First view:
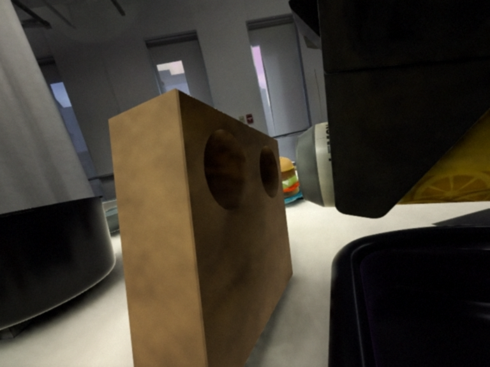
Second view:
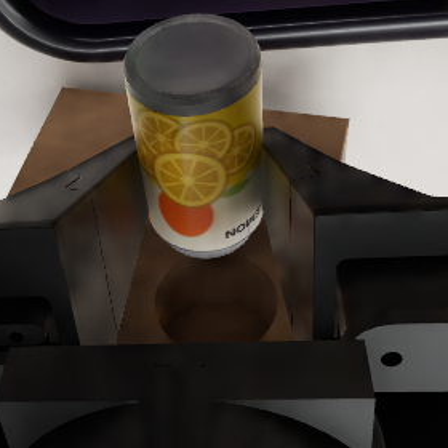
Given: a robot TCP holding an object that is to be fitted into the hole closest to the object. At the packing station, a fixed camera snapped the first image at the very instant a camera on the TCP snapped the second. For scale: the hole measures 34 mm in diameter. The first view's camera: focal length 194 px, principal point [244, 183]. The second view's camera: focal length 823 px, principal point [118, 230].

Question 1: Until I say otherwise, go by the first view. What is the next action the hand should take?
Shift the object 3.6 mm up in the image. Then push it straight in.

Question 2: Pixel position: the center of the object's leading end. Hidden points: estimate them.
[302, 168]

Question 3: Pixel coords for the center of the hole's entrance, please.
[230, 170]

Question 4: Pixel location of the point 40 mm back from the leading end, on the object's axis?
[455, 148]

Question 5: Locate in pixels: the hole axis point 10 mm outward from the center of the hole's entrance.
[251, 166]

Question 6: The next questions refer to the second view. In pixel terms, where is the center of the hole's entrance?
[215, 300]

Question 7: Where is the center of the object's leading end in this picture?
[207, 222]

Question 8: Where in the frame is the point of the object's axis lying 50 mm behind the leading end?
[191, 65]

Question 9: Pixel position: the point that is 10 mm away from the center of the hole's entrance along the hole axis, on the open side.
[213, 279]

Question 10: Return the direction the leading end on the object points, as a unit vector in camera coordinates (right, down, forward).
[0.15, 0.63, 0.76]

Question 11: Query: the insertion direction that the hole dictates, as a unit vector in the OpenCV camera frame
[0.13, 0.63, 0.77]

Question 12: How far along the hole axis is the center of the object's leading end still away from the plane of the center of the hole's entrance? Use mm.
29.6 mm

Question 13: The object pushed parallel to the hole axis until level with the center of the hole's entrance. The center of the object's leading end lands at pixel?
[212, 289]

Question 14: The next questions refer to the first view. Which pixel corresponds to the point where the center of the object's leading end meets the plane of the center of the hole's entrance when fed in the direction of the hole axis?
[232, 178]
